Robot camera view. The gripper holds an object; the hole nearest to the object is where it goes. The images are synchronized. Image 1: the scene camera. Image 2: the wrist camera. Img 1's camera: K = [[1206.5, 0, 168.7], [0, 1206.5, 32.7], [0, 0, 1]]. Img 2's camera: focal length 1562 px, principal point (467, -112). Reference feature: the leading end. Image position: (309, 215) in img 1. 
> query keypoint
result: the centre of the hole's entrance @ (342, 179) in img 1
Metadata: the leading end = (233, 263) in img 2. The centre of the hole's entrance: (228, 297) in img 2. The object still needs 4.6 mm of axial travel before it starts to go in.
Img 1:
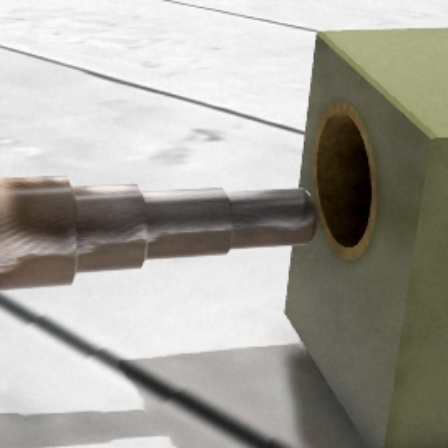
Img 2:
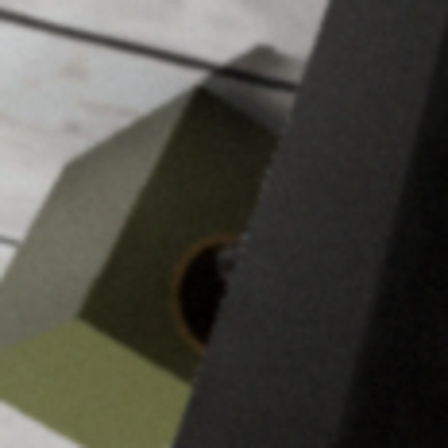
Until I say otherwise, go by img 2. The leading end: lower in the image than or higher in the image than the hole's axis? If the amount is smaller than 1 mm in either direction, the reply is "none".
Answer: higher
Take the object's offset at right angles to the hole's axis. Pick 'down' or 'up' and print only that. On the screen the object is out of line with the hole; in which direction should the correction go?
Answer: down
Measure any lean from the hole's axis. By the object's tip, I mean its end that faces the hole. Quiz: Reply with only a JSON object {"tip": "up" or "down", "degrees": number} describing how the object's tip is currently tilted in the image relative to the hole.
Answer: {"tip": "up", "degrees": 2}
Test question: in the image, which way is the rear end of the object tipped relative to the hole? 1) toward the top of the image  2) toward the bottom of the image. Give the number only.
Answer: 2
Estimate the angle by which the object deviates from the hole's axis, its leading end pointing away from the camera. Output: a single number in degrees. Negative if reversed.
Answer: -3
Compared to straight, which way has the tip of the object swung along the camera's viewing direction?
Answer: Toward the camera
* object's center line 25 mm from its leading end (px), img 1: (64, 230)
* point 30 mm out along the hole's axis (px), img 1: (57, 197)
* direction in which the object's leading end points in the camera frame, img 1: [0.98, -0.03, 0.21]
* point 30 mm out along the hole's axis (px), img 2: (347, 253)
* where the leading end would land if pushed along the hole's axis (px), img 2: (217, 270)
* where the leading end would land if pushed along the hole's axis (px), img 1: (351, 213)
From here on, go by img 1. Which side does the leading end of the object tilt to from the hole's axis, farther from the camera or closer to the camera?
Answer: closer
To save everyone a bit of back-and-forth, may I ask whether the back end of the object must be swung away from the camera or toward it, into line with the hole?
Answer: Toward
